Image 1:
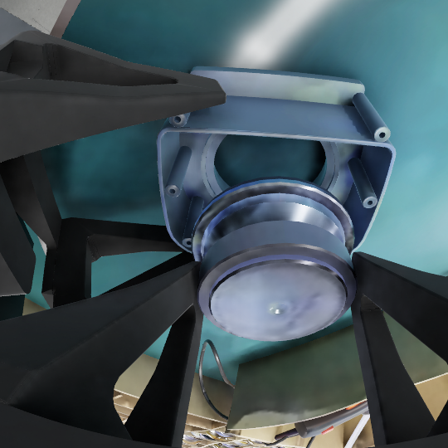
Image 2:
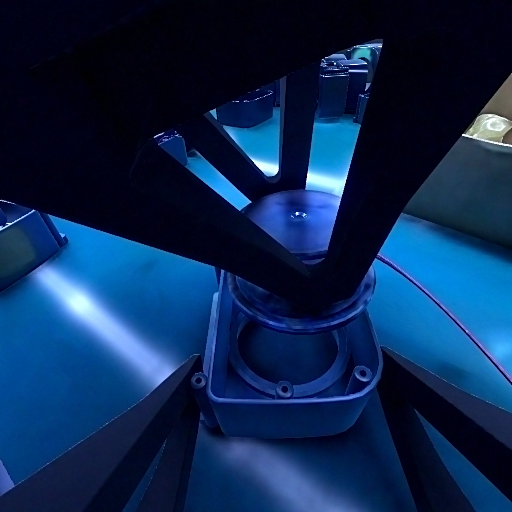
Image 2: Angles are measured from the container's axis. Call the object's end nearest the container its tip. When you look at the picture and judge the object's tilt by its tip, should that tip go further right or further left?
The tip should go further left.
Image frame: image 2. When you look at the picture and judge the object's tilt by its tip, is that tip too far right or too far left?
The tip is too far right.
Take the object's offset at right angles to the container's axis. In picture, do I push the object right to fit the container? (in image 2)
No
